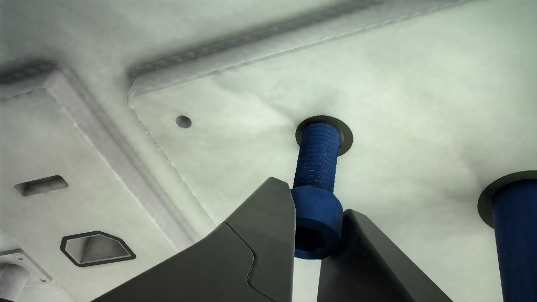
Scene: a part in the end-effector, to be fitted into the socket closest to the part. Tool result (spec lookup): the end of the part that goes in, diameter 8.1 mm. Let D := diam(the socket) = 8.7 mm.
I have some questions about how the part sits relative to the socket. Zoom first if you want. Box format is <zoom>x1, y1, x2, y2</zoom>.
<zoom>210, 60, 410, 260</zoom>
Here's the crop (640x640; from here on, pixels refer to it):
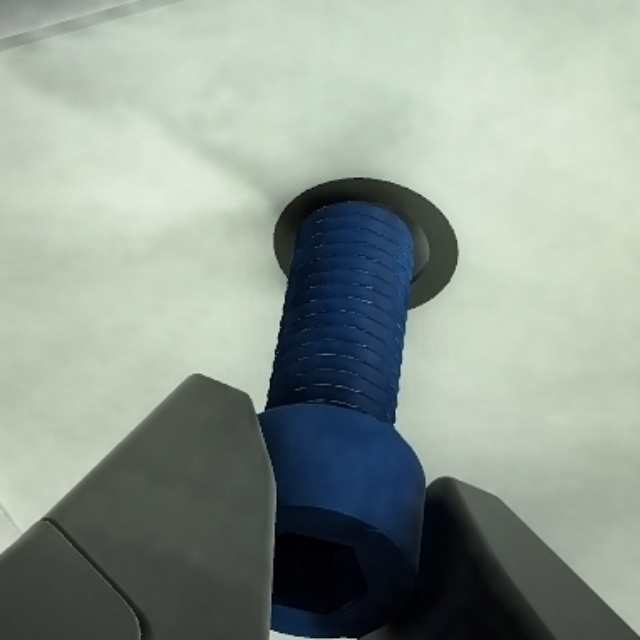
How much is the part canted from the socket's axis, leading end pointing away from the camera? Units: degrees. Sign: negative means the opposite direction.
-1
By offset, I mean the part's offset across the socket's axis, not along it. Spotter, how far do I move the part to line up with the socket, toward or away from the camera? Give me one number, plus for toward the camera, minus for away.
-2 mm
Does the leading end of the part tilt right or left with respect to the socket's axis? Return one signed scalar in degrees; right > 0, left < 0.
0
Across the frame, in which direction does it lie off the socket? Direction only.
left
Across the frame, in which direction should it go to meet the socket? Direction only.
right
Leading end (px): (354,245)
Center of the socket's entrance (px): (365,249)
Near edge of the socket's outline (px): (372,200)
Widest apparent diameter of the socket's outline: 128 px
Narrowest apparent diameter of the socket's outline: 94 px
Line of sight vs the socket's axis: 42°
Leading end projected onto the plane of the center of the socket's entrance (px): (356,231)
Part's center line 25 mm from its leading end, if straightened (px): (312,528)
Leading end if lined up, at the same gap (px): (363,263)
